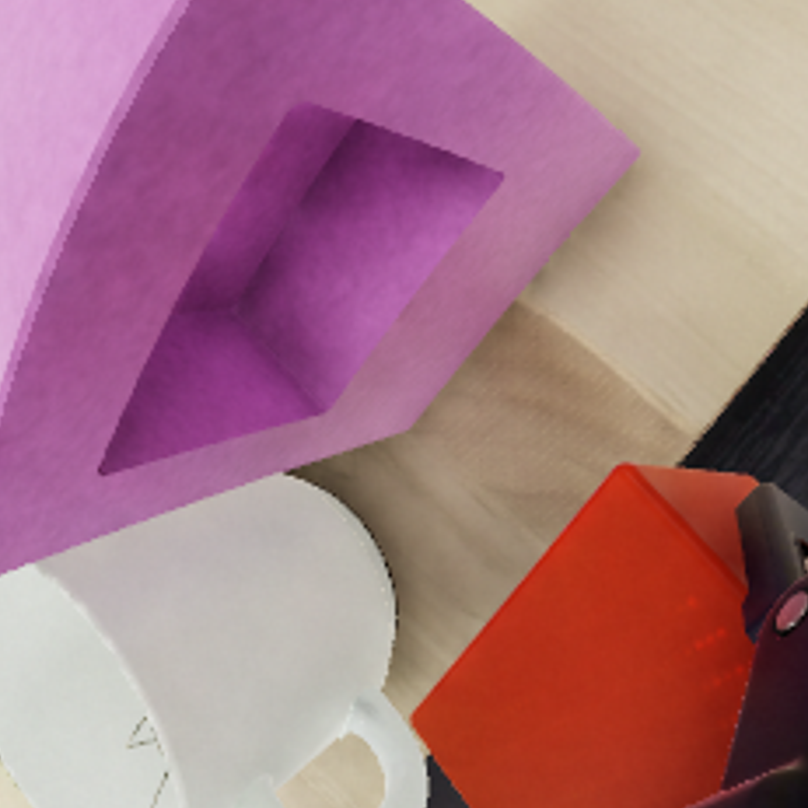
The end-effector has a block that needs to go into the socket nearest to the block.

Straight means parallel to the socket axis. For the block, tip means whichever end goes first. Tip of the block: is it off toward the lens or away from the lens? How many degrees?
Away from the lens, 19.5°

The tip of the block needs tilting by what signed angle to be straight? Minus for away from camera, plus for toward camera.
+19.5°

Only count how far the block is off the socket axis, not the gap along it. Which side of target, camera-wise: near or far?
Far.

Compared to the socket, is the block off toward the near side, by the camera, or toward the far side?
Toward the far side, 25.1 mm.

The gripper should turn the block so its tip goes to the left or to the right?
So the tip goes to the left.

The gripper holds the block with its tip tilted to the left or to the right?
The tip is tilted to the right.

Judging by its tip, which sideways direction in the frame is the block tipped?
Right
